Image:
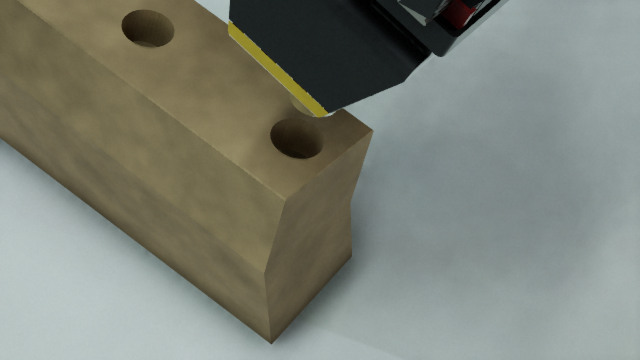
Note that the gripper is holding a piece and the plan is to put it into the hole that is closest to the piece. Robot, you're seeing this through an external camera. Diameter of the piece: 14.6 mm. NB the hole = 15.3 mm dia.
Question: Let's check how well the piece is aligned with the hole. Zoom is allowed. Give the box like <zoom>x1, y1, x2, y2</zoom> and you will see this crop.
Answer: <zoom>220, 30, 370, 180</zoom>
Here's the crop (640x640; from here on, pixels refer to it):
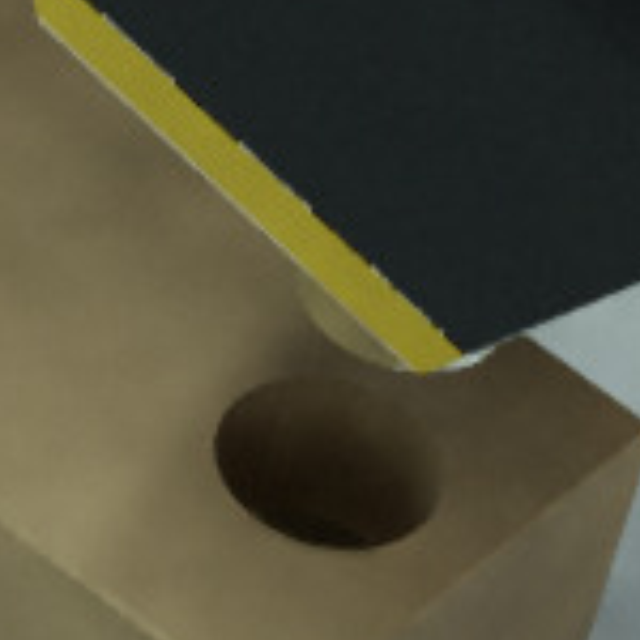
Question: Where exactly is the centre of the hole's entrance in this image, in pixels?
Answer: x=329, y=462
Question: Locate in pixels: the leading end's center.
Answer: x=403, y=296
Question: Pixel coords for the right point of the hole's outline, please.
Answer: x=442, y=495
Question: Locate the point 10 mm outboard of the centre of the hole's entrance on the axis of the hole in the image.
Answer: x=360, y=357
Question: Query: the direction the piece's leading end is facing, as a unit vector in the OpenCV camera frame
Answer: [-0.21, 0.67, 0.71]
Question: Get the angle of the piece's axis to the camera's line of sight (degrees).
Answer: 46.3°
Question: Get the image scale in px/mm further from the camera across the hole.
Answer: 10.9
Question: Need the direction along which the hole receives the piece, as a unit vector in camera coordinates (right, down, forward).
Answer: [-0.20, 0.66, 0.72]
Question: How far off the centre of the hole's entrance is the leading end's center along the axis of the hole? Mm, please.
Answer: 9.0 mm
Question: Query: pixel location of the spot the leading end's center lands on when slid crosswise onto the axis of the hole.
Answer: x=356, y=368
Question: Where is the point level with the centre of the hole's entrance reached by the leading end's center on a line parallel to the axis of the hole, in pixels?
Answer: x=375, y=390
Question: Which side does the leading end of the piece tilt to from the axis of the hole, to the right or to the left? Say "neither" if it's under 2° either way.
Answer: neither
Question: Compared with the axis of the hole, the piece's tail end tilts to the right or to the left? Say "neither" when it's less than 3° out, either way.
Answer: neither
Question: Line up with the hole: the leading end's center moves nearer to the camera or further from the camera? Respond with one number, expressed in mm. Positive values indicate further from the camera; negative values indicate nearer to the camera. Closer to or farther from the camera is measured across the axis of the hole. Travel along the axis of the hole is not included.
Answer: -7.6
